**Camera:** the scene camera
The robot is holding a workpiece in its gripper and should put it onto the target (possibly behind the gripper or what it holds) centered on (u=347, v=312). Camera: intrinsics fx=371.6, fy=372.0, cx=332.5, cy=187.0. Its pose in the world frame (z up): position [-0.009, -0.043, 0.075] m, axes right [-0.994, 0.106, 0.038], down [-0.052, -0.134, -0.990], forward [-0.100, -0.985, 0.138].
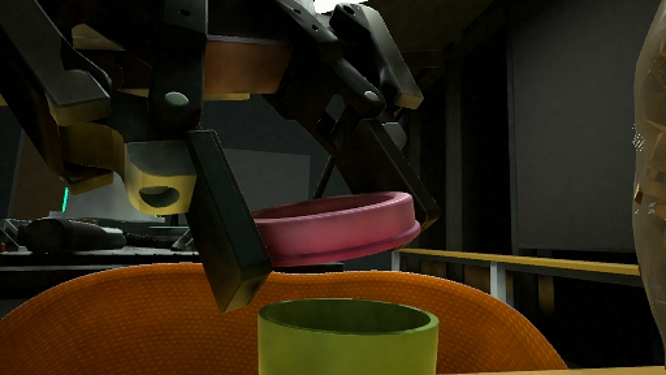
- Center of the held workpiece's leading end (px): [327, 239]
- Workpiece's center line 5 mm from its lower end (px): [325, 221]
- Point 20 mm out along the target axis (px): [350, 232]
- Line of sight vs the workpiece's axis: 79°
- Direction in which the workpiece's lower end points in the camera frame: [0.14, 0.99, 0.05]

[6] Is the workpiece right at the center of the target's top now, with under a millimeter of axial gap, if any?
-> No
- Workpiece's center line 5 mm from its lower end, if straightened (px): [328, 221]
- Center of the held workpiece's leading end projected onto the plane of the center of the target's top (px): [324, 309]

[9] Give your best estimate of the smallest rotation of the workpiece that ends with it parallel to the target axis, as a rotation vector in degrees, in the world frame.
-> [10, -11, 0]

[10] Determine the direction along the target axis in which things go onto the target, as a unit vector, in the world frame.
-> [0.00, 0.00, -1.00]

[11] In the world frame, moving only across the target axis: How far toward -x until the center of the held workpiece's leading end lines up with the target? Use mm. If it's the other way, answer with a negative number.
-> 6

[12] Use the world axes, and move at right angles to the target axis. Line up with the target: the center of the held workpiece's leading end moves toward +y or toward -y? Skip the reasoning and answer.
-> +y

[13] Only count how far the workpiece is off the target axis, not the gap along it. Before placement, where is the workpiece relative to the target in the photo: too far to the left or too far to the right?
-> It's too far to the left.

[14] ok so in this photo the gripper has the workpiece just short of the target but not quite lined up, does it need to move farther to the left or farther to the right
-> farther to the right

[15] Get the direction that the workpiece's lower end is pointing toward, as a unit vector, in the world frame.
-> [-0.19, -0.17, -0.97]

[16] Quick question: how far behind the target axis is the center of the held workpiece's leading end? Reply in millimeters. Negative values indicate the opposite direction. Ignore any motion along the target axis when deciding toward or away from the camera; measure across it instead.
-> 3

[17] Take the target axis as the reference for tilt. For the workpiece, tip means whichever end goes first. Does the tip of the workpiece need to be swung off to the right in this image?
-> No.

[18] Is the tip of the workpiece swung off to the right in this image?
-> Yes.

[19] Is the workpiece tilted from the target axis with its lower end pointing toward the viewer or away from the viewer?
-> Away
